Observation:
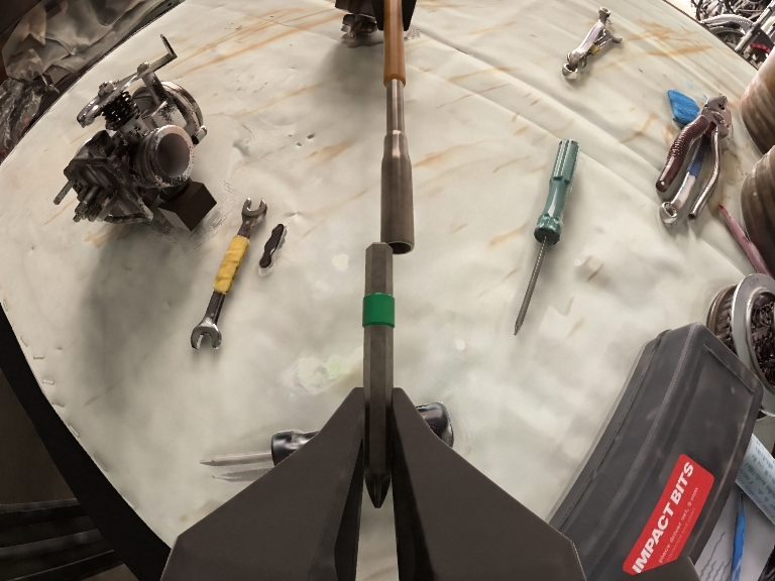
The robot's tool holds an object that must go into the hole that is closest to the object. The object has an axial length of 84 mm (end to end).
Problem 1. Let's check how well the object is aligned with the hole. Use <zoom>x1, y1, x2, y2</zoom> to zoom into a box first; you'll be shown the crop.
<zoom>280, 190, 440, 350</zoom>
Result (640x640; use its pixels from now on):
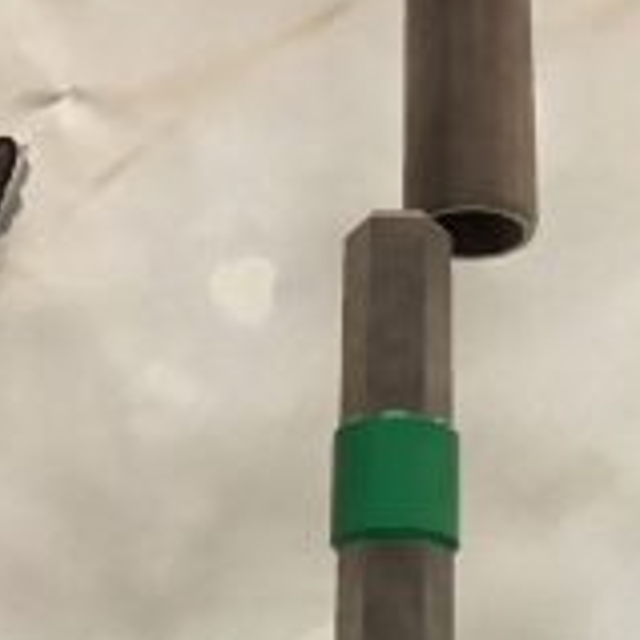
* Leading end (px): [398, 230]
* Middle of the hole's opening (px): [471, 234]
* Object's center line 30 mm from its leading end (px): [394, 570]
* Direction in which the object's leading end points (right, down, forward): [0.00, -0.93, 0.37]
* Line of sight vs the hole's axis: 65 deg
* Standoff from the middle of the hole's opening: 3.0 mm
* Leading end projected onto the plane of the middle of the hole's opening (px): [398, 198]
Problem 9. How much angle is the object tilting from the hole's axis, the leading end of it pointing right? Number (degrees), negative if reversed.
0
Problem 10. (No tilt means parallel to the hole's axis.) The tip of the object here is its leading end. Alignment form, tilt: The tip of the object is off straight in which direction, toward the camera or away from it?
The tip is off straight by 2° away from the camera.
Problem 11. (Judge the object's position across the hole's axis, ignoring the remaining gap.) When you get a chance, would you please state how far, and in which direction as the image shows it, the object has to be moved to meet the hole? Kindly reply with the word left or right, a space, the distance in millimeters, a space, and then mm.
right 6.4 mm
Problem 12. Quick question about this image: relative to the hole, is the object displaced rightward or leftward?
It's displaced leftward.
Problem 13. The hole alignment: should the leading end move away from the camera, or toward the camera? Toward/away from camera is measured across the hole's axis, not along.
Away
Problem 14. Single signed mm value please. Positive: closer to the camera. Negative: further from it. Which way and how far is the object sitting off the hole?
7.2
